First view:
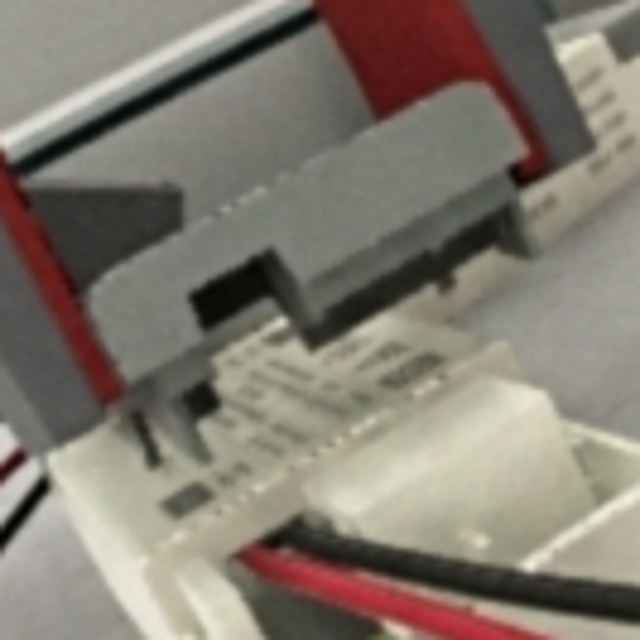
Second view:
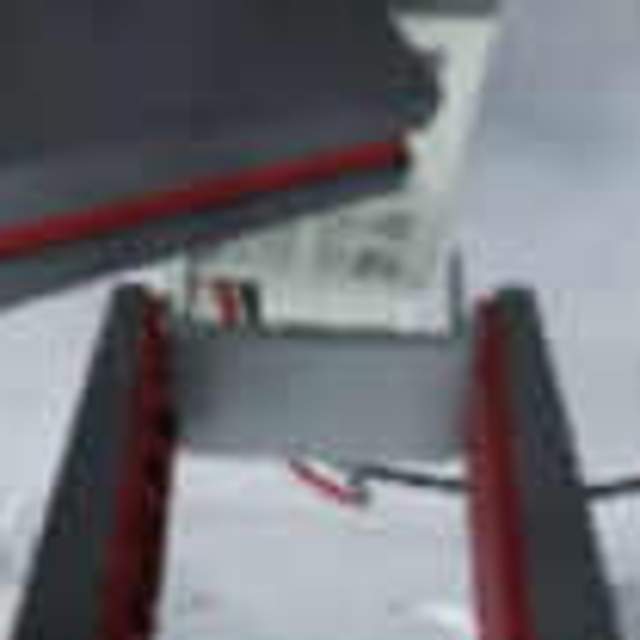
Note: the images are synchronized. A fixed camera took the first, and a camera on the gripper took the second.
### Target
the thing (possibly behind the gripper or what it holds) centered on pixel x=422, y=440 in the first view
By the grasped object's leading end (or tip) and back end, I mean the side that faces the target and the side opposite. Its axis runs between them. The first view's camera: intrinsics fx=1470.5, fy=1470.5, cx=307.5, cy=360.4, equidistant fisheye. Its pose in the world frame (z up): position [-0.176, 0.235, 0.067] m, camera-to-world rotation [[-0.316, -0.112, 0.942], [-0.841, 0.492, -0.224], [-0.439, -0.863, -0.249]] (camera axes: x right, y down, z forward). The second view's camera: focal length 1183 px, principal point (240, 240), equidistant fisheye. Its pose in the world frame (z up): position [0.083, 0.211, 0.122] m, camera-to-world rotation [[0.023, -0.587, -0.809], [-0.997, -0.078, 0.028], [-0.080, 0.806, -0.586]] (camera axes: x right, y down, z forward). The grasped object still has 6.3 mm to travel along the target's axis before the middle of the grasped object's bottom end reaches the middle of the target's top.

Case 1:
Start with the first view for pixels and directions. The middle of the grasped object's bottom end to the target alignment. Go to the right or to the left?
right
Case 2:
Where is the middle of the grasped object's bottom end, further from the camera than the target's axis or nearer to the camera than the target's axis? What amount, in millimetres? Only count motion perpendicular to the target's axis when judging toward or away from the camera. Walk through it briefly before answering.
The first view: leading end at (342, 370), target at (422, 440)
The second view: leading end at (324, 303), target at (329, 301)
Let g be the gap along the axis, d the offset away from the first view's camera, and s the offset to the right in the first view
s ≈ -3.6 mm
In the first view it looks 8.7 mm out along the axis: 0.94 g + 0.33 d = 8.7
In the second view it looks 0.3 mm out along the axis: 0.84 g - 0.52 d + 0.18 s = 0.3
Solving: g = 6.3 mm, d = 8.4 mm
=> further, 8.4 mm
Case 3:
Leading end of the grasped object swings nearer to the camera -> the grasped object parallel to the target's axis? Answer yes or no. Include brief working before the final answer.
If it were straight, the grasped object would be seen about 75° from end-on
It's seen about 85° from end-on
Its back end leans 85 - 75 = 10° further from the camera, so its leading end points nearer to the camera
=> no
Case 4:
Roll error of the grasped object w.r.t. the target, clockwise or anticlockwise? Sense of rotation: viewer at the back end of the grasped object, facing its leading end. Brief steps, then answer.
Across its leading end, its midline runs from (174, 472) to (496, 277)
Matched to the target, that would run from (171, 471) to (502, 275)
So it's rolled about 4° anticlockwise
=> anticlockwise
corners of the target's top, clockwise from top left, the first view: (298, 486), (486, 372), (552, 390), (348, 517)
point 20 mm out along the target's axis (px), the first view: (319, 231)
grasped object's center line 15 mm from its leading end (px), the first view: (259, 224)
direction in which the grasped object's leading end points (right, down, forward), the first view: [0.49, 0.87, 0.07]
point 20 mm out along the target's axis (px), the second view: (323, 422)
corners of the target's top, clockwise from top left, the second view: (262, 271), (403, 282), (391, 329), (259, 319)
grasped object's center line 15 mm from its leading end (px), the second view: (321, 387)
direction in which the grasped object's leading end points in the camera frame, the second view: [0.08, -0.69, 0.72]
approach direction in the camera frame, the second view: [0.08, -0.81, 0.59]
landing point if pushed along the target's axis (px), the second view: (326, 265)
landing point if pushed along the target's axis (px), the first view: (372, 430)
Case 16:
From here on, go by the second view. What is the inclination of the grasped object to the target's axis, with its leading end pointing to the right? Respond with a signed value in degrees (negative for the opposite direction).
-1
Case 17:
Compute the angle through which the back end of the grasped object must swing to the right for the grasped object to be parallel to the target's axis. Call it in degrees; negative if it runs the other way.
-1
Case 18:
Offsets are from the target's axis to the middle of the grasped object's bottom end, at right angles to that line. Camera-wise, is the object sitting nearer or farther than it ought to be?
nearer
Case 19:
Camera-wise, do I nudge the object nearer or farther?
farther
